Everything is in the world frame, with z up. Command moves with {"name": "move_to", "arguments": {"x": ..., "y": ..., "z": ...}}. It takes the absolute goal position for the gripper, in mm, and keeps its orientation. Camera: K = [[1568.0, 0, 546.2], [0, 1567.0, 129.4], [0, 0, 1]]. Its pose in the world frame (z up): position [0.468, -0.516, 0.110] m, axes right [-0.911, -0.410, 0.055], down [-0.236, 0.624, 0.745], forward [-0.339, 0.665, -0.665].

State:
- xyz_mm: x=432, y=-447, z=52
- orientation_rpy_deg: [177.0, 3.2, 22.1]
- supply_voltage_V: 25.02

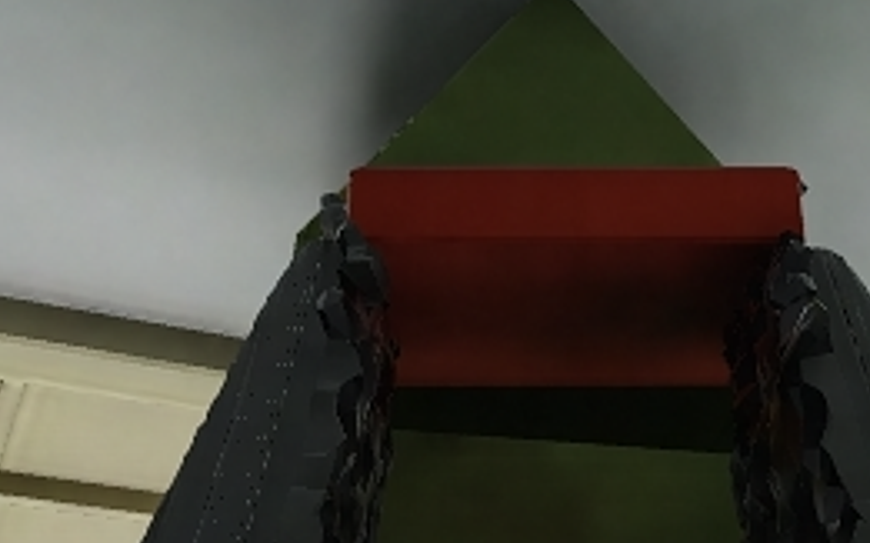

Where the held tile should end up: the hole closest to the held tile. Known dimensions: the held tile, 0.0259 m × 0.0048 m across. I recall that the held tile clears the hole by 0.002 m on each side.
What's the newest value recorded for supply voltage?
25.02 V

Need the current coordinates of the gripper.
x=432, y=-447, z=52

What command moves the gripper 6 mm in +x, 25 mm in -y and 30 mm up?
{"name": "move_to", "arguments": {"x": 438, "y": -472, "z": 82}}
